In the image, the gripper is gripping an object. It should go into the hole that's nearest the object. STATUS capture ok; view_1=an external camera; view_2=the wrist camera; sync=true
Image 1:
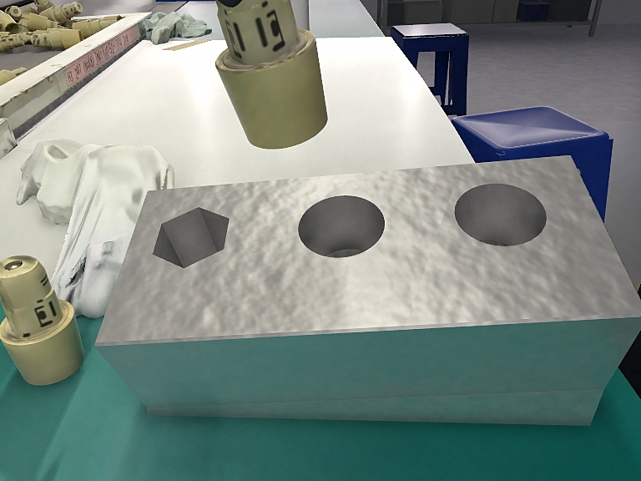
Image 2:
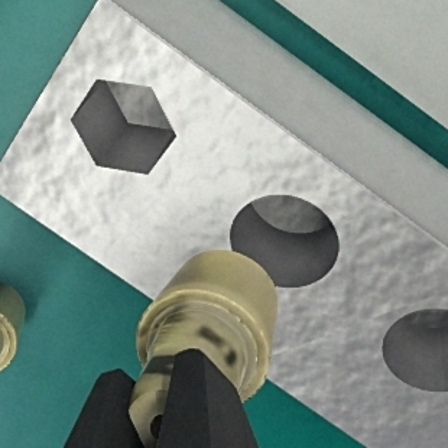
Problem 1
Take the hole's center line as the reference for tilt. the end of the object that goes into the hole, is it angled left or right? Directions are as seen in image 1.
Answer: right
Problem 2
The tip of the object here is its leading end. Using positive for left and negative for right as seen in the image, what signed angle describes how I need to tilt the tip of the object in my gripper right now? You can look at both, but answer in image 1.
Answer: 4.7°
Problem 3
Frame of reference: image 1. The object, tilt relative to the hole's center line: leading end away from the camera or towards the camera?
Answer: Towards
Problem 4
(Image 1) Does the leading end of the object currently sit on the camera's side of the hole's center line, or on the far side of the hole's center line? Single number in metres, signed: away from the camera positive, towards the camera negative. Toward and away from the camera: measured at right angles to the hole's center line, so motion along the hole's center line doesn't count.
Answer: 0.0034
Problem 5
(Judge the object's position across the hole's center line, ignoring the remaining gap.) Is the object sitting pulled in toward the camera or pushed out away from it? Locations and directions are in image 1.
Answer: Pushed out away from the camera, 3.4 mm.
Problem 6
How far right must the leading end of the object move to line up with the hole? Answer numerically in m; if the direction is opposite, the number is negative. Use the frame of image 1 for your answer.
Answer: 0.0095
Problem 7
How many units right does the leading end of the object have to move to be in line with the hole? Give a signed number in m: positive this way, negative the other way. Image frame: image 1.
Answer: 0.0095
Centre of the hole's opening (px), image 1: (341, 224)
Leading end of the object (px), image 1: (287, 127)
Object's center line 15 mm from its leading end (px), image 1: (270, 68)
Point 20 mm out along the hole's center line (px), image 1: (333, 170)
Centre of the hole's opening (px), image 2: (283, 242)
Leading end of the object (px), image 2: (225, 298)
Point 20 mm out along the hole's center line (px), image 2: (270, 294)
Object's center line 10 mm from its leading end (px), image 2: (213, 324)
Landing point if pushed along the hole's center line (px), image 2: (253, 210)
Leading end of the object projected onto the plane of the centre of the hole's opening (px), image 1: (306, 222)
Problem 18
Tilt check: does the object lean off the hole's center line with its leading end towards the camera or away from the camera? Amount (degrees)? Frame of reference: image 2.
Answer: 8.3° away
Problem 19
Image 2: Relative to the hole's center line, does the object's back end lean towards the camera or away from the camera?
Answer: Towards
